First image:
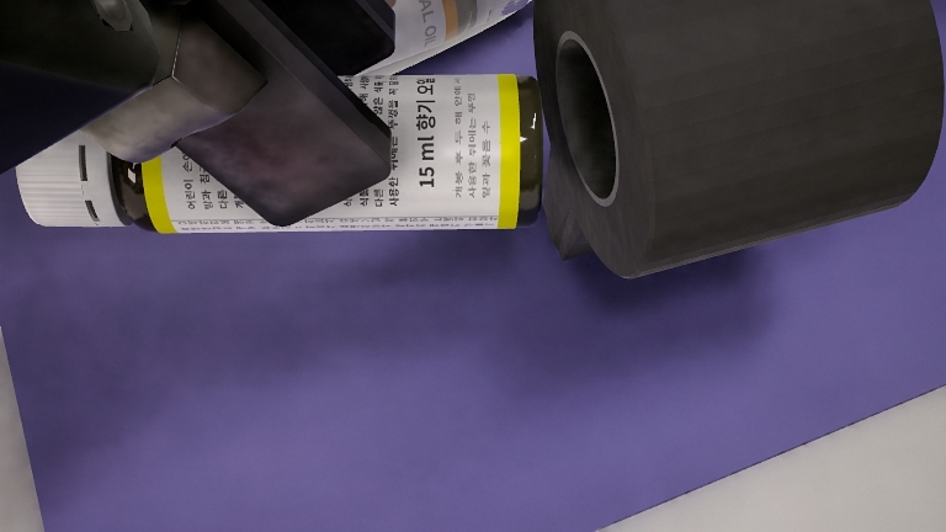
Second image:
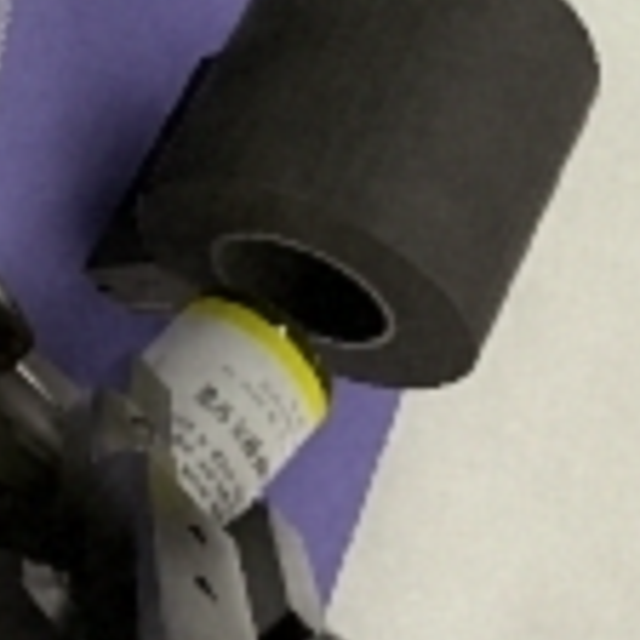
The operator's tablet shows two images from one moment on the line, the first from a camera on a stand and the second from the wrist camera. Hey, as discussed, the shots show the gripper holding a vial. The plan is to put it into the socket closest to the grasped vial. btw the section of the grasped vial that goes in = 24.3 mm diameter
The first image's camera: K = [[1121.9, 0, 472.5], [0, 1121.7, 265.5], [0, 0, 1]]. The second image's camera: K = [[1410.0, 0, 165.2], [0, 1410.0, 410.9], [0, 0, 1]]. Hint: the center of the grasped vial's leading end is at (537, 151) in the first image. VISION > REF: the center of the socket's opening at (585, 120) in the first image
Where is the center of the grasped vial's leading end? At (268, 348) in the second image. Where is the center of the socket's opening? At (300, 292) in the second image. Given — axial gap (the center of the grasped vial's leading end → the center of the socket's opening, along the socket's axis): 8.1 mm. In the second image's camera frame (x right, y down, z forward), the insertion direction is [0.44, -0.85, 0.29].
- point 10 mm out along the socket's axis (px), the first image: (524, 134)
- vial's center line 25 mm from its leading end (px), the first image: (376, 152)
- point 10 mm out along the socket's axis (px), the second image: (269, 353)
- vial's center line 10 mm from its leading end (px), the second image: (224, 397)
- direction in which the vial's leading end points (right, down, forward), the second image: [0.62, -0.67, 0.40]
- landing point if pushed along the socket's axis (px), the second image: (292, 299)
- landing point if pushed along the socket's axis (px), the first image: (586, 139)
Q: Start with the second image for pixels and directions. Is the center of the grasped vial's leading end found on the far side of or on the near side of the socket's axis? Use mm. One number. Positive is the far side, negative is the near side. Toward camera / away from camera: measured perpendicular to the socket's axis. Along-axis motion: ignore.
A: 3.6
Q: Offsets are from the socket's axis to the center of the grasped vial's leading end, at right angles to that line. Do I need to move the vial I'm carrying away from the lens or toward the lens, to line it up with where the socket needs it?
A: I need to move it toward the lens.
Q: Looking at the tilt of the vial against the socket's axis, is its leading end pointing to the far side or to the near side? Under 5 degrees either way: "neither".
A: far side
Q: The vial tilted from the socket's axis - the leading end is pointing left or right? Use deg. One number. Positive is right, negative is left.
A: 13
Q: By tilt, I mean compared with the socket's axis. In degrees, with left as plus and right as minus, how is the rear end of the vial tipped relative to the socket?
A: +13°
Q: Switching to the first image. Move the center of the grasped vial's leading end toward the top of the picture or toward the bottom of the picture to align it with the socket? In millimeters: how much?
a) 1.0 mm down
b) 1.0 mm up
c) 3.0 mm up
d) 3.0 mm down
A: c
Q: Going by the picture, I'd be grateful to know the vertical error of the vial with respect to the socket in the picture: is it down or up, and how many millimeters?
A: Down, 3.0 mm
